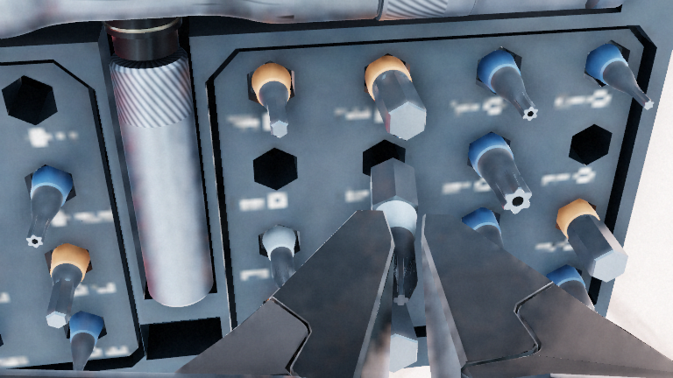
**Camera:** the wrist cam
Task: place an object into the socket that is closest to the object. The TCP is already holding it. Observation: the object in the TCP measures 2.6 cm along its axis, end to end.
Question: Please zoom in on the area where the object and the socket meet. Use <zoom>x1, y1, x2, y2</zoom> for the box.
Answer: <zoom>260, 30, 560, 330</zoom>
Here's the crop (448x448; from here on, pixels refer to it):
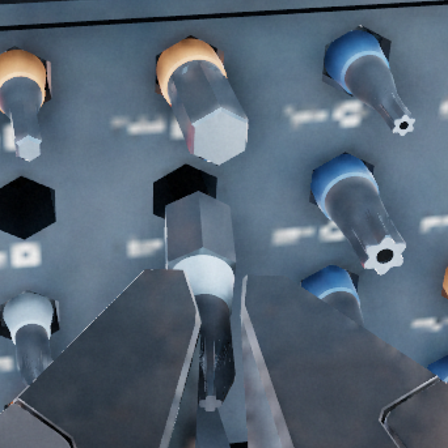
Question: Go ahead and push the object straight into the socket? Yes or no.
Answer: No. Tilt the object's tail end 10° right and 2° toward the camera, pivoting on its leading end. Move the object 4.6 mm away from the camera. Then slide it straight in.
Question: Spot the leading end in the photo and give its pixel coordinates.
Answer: [196, 216]
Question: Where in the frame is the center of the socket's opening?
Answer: [185, 195]
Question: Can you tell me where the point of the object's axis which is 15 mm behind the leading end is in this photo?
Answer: [204, 317]
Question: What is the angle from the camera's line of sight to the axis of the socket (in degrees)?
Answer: 33°
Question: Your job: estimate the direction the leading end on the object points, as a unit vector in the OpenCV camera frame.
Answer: [0.01, -0.62, 0.78]
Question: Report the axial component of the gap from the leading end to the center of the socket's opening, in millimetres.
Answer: 11.4 mm
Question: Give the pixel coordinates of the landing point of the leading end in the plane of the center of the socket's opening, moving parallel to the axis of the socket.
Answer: [175, 161]
